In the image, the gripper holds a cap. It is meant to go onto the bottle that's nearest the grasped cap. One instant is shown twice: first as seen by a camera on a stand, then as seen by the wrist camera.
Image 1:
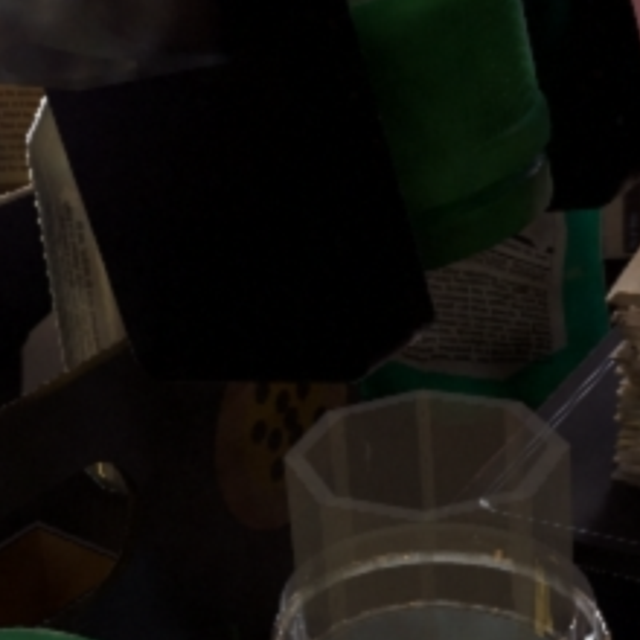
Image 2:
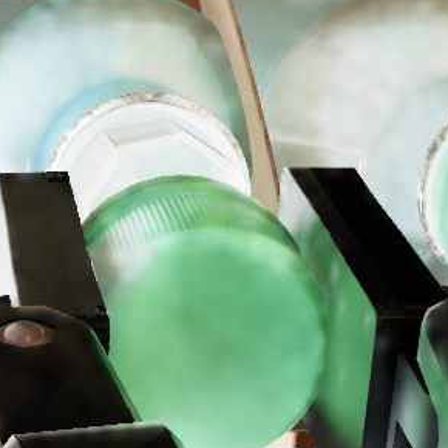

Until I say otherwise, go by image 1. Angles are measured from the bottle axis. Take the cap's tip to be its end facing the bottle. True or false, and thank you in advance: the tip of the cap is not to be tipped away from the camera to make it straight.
False
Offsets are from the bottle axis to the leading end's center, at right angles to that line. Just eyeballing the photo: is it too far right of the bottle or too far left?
It's too far left.
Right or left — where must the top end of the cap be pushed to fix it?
It must be pushed to the right.
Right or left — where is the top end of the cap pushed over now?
It is pushed over to the left.
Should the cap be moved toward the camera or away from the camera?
toward the camera
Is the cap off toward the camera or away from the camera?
away from the camera
